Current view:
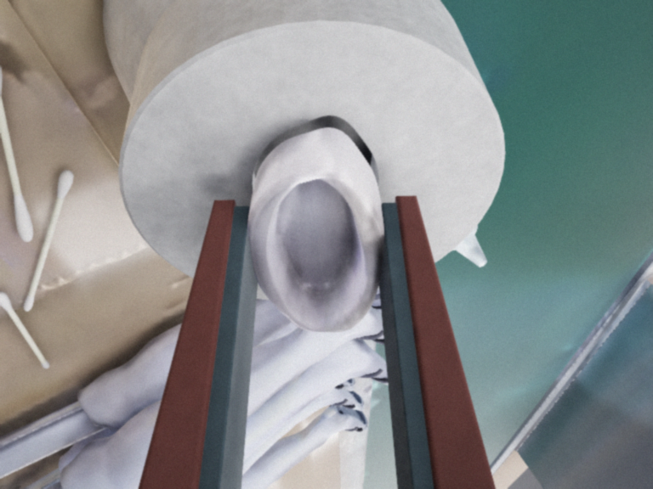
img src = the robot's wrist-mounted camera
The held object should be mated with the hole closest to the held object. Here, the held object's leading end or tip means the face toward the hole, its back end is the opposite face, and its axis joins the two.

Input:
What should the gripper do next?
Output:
Swing the held object's back end 5° right and 2° farther from the camera, pivoting on its leading end. Shift the held object 2.0 mm farther from the camera. Then push it straight in.
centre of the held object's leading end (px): x=317, y=211
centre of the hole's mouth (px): x=316, y=199
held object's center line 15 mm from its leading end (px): x=317, y=262
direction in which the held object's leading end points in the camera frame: [-0.01, -0.75, 0.66]
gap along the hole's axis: 5.7 mm
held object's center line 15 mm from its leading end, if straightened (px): x=322, y=263
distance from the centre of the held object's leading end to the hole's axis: 2.0 mm
